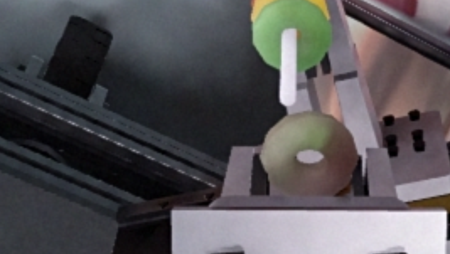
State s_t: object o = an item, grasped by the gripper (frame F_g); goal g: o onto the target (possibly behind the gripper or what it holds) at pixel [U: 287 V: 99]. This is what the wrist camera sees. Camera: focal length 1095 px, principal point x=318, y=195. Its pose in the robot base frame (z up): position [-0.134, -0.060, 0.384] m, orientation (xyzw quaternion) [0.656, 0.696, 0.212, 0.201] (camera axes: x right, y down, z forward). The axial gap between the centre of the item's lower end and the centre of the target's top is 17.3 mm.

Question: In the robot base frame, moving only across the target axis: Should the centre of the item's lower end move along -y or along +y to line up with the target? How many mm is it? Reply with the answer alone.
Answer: -y, 4.6 mm
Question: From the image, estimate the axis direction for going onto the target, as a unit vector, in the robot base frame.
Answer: [0.00, 0.00, -1.00]
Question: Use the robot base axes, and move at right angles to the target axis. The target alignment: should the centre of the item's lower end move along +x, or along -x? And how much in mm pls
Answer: -x, 0.1 mm
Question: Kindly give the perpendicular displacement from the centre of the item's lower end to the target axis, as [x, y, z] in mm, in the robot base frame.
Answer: [-0.1, -4.6, 0.0]
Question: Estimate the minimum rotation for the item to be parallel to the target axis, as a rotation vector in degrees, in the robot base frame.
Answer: [0, 0, 0]
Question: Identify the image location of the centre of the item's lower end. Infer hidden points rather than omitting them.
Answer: x=309, y=145
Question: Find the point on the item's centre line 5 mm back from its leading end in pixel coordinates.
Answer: x=309, y=160
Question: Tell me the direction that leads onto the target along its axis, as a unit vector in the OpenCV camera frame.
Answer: [0.00, -0.56, 0.83]
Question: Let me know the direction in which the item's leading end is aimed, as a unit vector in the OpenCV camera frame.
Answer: [0.00, -0.56, 0.83]
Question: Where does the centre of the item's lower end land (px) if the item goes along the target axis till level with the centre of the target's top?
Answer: x=310, y=101
